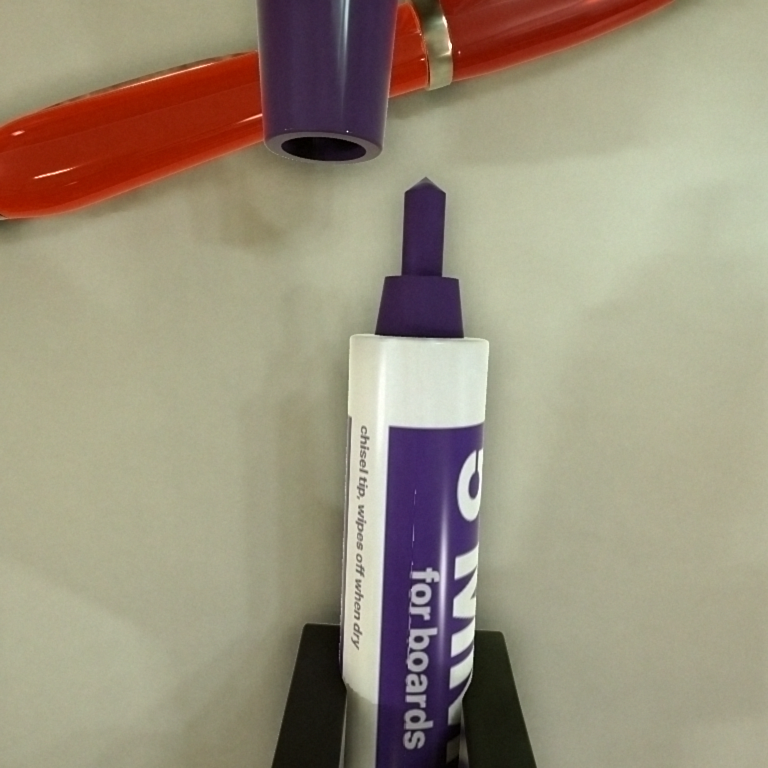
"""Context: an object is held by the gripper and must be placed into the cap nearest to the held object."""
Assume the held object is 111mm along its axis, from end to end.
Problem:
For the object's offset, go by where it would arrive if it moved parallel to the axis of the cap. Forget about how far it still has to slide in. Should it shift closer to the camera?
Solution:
No
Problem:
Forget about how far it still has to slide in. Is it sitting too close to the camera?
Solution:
Yes
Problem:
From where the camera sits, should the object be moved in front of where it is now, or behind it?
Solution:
behind
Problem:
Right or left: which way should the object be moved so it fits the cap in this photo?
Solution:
left
